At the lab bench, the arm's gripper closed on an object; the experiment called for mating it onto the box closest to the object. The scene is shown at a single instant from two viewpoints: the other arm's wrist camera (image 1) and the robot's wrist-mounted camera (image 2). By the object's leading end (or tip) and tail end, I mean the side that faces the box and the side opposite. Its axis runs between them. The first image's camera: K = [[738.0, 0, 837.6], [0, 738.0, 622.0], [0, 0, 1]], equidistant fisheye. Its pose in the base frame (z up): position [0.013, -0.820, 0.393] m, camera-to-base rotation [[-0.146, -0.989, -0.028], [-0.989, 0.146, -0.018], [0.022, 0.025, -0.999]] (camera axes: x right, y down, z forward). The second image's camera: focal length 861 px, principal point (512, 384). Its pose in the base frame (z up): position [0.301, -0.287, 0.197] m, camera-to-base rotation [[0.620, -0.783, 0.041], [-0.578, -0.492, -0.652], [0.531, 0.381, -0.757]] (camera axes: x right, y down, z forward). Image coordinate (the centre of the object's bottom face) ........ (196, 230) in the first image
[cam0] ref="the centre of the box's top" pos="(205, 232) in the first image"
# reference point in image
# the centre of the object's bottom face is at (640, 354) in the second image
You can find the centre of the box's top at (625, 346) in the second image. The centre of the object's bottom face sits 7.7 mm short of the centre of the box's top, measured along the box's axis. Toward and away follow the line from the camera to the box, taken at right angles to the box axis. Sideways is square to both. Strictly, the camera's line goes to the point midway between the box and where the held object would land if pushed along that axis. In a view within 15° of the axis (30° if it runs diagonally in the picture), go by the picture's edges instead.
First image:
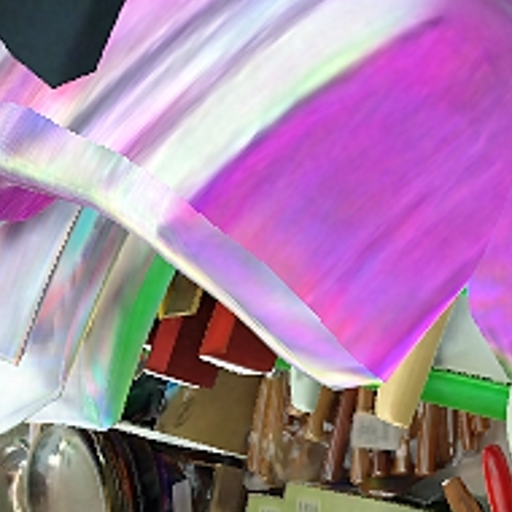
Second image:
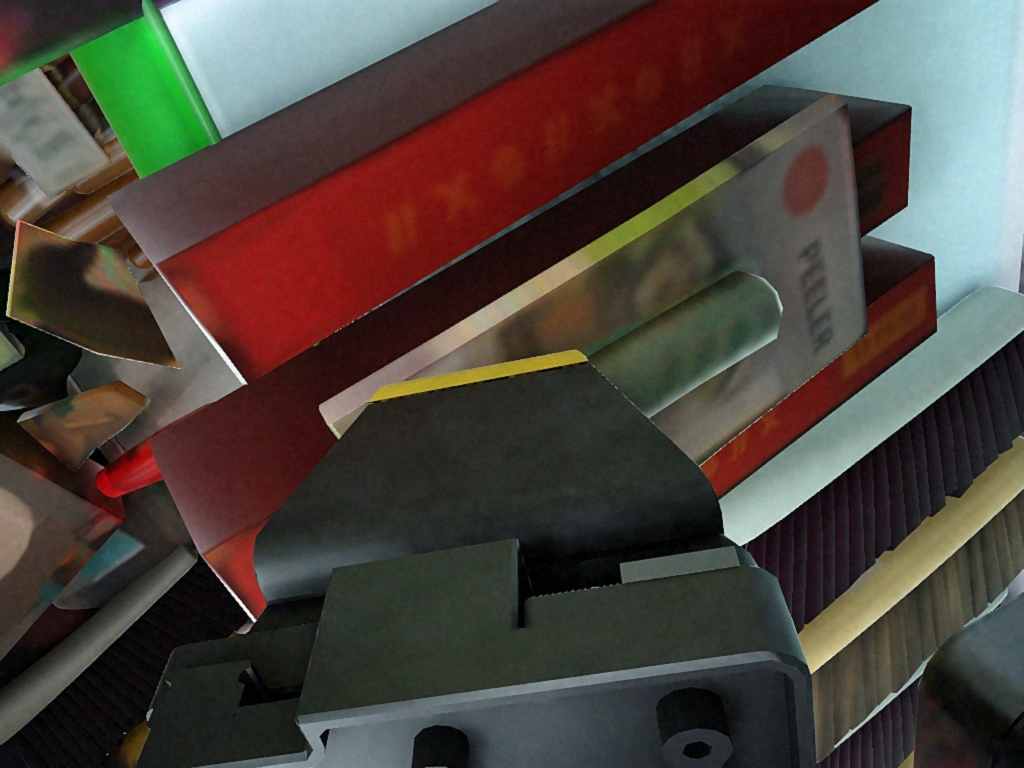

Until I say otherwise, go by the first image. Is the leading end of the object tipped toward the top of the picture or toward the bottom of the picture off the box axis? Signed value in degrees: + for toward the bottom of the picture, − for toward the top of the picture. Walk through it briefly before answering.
Leading end at (196, 230)
10 mm back along its center line: (187, 225)
If it were straight, that would be at (187, 225)
The difference has a component of 0.2 px toward the bottom of the picture
At about 1.48 px/mm, that's 0.2 / 1.48 = 0.1 mm
Its tail end leans asin(0.1 / 10) = 1° that way, so its leading end points toward the top of the picture
Final answer: -1
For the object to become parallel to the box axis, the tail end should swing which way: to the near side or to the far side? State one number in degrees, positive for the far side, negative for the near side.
0
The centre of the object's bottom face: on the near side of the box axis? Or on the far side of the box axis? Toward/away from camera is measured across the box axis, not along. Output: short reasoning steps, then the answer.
The first image: leading end at (196, 230), box at (205, 232)
The second image: leading end at (640, 354), box at (625, 346)
Let g be the gap along the axis, d the offset away from the first image's camera, and s the offset downward in the first image
s ≈ 1.8 mm
In the first image it looks 7.2 mm out along the axis: 0.83 g + 0.56 d = 7.2
In the second image it looks 3.9 mm out along the axis: 0.72 g - 0.43 d - 0.55 s = 3.9
Solving: g = 7.7 mm, d = 1.5 mm
Final answer: far side
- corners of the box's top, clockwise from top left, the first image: (255, 109), (280, 106), (164, 374), (143, 370)
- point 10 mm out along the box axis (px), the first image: (196, 227)
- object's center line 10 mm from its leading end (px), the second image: (669, 369)
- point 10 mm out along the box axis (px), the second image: (653, 361)
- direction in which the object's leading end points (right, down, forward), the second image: [-0.52, -0.38, 0.77]
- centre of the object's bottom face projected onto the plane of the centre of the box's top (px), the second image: (619, 342)
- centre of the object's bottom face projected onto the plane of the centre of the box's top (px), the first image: (203, 234)
